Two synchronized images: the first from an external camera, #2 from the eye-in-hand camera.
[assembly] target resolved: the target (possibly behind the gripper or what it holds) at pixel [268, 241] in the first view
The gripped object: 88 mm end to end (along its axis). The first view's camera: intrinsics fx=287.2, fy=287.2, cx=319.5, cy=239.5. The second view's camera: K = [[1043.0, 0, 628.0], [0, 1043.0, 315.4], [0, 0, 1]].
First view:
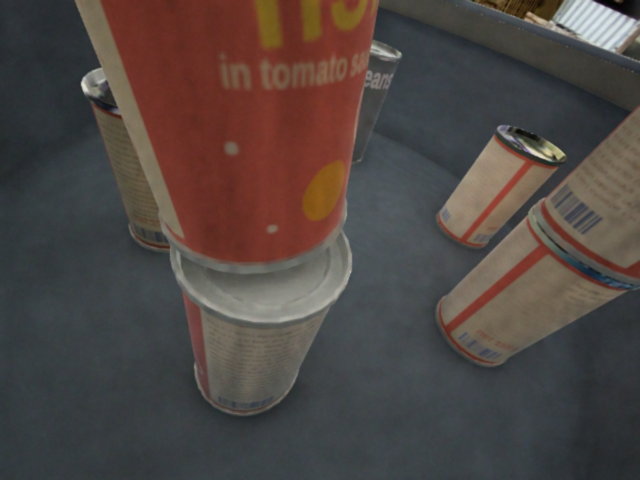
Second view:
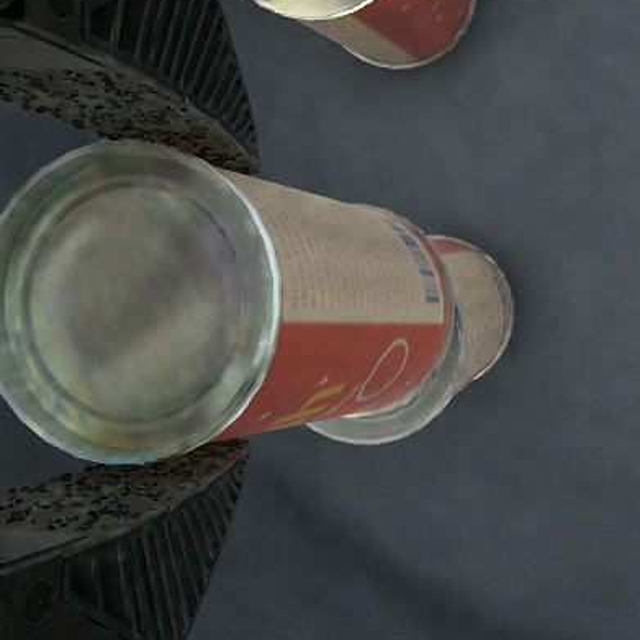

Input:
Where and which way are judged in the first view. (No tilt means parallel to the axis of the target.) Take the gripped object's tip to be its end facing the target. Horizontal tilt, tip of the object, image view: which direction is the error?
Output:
Right
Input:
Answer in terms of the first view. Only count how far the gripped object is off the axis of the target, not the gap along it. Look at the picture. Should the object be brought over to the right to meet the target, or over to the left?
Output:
right
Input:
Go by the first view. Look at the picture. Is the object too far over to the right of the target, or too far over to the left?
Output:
left
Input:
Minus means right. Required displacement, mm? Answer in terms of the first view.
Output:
-4 mm
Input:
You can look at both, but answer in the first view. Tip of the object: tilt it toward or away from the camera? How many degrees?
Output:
Away, 2°
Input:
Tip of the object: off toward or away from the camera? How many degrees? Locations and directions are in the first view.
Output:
Toward, 2°
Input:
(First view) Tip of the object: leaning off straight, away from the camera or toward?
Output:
Toward
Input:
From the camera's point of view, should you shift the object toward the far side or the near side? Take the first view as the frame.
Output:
The near side
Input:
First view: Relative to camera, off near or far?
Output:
Far
